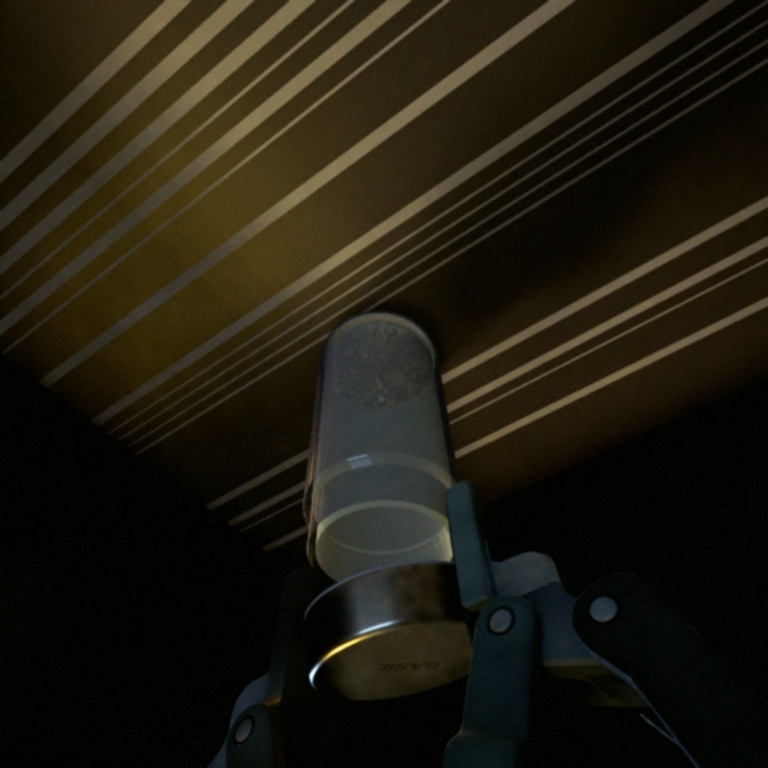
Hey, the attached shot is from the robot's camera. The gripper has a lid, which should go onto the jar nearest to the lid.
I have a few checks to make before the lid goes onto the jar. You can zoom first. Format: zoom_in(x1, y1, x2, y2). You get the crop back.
zoom_in(200, 380, 500, 680)
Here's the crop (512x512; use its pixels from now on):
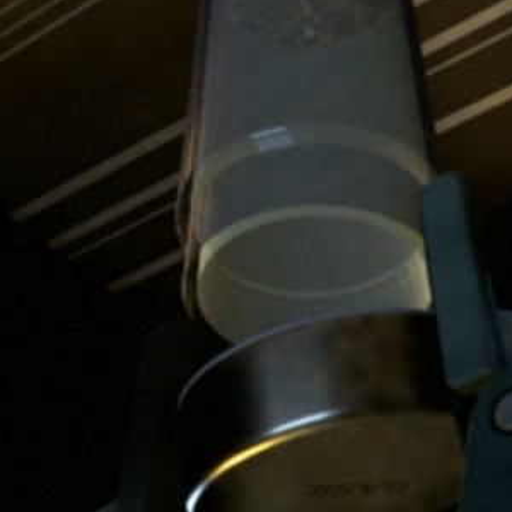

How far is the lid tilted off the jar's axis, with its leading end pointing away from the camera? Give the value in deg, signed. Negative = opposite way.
-8

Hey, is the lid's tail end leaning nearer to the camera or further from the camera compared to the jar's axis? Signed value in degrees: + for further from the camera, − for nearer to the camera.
8

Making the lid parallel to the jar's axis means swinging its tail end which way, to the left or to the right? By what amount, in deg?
Left, 9°

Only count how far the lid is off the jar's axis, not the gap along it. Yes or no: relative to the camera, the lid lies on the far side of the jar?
Yes

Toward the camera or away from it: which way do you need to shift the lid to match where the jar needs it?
Toward

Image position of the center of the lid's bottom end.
(334, 387)

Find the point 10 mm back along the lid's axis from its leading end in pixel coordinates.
(348, 458)

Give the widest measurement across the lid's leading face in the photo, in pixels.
316 px

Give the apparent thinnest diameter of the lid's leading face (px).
134 px

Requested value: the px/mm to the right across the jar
6.3

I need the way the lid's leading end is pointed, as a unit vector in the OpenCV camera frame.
[-0.18, -0.70, 0.69]

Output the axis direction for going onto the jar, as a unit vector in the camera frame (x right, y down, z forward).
[-0.02, -0.60, 0.80]

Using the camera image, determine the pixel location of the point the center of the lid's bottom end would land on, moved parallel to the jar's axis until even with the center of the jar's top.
(328, 249)
